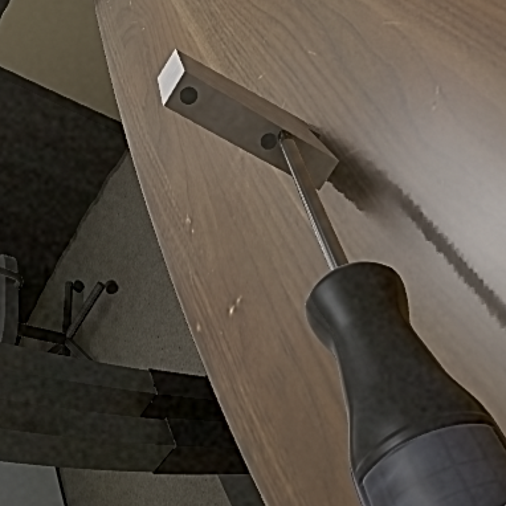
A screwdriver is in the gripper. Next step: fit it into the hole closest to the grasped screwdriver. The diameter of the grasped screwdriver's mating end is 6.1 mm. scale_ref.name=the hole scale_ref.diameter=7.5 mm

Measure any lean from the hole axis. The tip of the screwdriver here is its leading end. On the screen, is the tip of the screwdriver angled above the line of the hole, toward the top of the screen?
Yes
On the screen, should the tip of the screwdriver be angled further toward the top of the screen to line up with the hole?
No
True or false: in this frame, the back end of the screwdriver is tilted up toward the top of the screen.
False
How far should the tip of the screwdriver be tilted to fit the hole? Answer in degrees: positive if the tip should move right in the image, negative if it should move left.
-5°
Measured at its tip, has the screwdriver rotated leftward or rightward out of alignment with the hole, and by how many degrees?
Rightward, 5°
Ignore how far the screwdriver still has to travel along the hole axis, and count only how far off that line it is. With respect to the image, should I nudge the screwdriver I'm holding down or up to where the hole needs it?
down
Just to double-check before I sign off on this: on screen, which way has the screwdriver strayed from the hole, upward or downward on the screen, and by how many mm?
Upward, 4.0 mm
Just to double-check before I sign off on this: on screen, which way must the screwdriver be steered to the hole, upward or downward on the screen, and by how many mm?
Downward, 4.0 mm
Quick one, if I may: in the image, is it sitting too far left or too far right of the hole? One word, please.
right
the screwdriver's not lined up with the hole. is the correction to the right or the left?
to the left
